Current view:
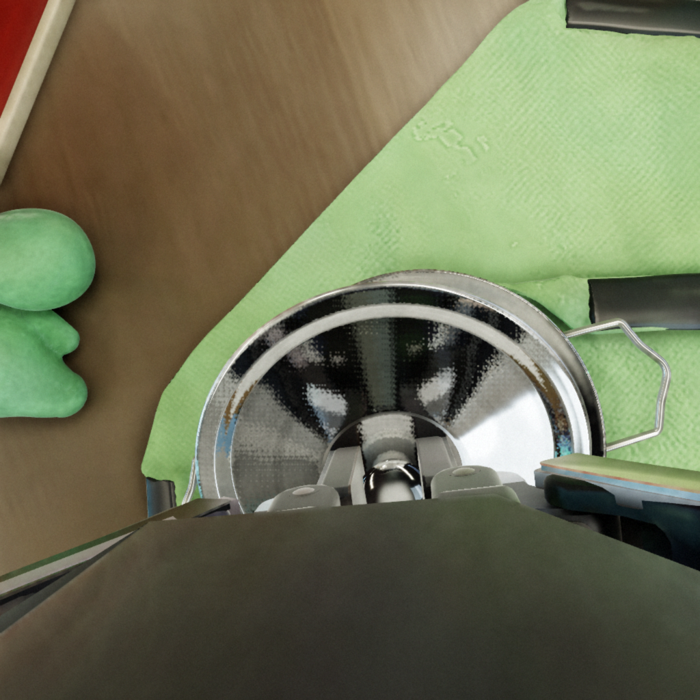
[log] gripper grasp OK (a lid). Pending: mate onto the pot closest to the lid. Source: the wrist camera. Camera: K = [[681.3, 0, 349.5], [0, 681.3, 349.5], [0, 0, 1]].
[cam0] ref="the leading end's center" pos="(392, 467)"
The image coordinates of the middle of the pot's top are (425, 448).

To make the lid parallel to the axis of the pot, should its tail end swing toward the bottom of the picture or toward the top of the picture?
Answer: up

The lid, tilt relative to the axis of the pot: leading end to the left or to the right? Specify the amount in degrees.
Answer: left, 1°

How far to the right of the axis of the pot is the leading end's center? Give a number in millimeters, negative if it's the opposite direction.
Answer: -10.0

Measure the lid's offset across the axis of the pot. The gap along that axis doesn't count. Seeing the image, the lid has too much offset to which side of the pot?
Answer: The left

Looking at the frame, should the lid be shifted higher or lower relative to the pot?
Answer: Higher

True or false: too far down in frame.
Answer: True
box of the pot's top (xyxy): [249, 268, 606, 627]
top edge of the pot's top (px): (425, 267)
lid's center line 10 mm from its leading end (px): (394, 490)
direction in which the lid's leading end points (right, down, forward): [0.00, -0.38, 0.92]

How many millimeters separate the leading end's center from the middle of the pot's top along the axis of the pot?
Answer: Unclear from nearly end-on: about 9 to 29 mm. A side view would settle it.
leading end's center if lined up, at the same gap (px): (432, 458)
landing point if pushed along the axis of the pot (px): (389, 456)
